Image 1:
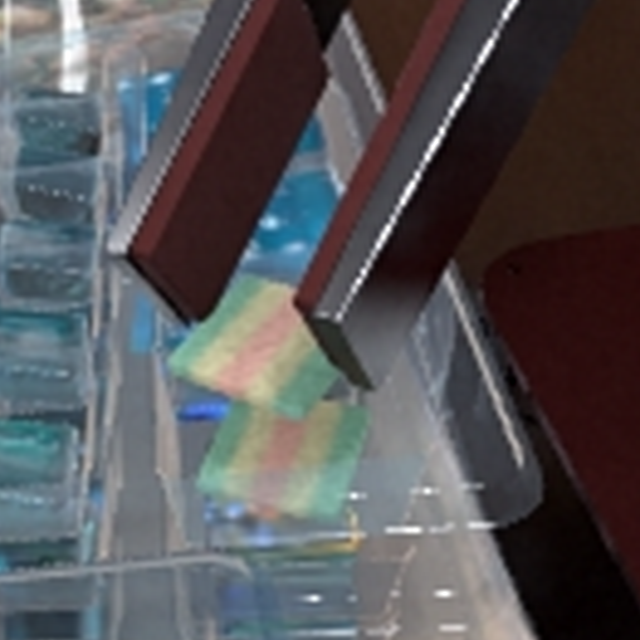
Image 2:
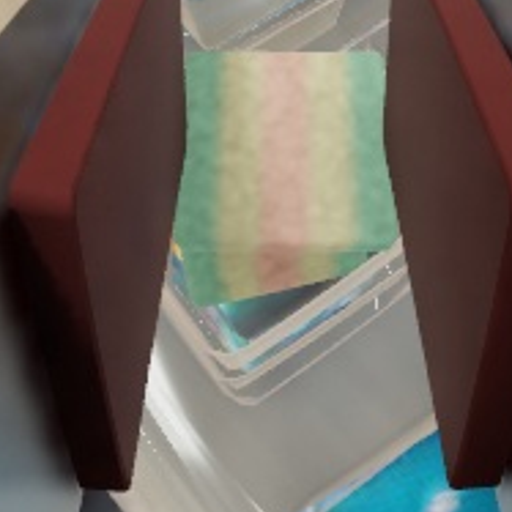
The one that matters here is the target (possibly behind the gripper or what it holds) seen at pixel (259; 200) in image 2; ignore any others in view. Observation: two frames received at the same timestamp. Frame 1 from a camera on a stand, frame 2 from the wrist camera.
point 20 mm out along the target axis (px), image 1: [283, 343]

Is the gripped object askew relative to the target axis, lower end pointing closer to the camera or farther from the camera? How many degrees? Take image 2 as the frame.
0°
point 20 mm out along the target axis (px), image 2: [255, 117]
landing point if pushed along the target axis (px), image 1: [273, 429]

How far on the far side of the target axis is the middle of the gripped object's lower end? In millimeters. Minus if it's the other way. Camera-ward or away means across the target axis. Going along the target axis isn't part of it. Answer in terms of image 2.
-1.9

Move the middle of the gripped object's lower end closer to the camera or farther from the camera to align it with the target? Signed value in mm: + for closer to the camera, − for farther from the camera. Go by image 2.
-1.9
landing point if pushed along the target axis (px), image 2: [283, 215]
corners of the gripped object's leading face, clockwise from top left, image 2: [187, 63], [380, 63], [395, 253], [175, 253]

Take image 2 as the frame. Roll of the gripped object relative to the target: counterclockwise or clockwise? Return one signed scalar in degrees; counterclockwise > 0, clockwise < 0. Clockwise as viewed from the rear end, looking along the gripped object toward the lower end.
-14

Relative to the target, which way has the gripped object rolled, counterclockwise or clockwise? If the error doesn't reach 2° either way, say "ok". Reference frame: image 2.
clockwise
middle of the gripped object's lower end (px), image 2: [284, 153]

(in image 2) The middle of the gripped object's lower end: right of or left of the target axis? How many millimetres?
right, 2.8 mm

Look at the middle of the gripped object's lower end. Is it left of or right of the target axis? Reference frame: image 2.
right
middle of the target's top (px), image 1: [284, 443]

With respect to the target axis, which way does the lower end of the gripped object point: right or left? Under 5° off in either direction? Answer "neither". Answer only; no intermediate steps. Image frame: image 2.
neither
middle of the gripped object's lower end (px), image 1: [271, 350]
